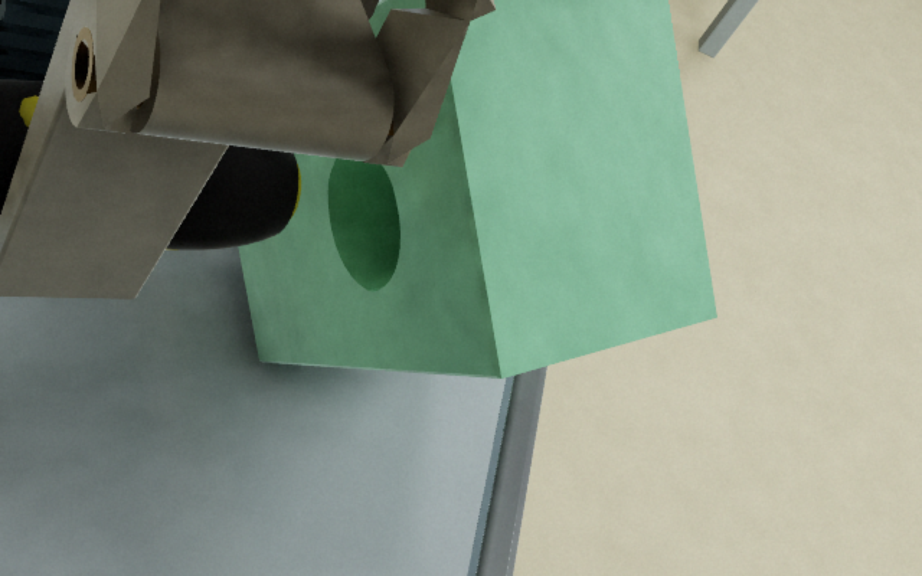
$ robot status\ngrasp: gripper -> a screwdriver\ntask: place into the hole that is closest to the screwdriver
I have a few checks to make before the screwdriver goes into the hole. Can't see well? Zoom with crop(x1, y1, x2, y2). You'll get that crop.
crop(10, 0, 470, 460)
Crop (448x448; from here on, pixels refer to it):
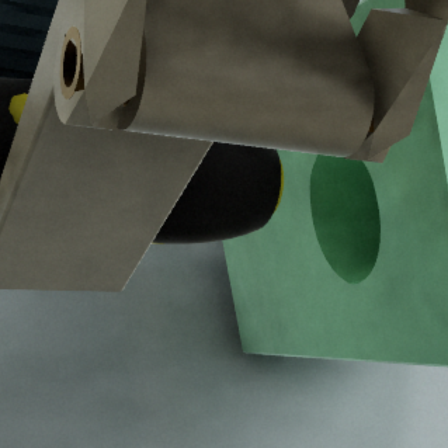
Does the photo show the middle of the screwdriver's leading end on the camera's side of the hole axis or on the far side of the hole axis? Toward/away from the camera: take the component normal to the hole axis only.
Camera's side
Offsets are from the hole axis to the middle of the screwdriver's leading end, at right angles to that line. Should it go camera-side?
No.
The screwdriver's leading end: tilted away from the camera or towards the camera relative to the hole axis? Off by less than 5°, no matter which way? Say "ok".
Away
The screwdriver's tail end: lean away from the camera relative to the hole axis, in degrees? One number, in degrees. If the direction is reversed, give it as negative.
-6
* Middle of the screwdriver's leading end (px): [274, 186]
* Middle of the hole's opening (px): [343, 212]
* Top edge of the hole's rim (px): [332, 140]
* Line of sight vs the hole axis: 62°
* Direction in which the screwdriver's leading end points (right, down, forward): [0.77, 0.06, 0.64]
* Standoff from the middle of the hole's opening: 14.7 mm
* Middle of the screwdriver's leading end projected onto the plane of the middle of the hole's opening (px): [348, 176]
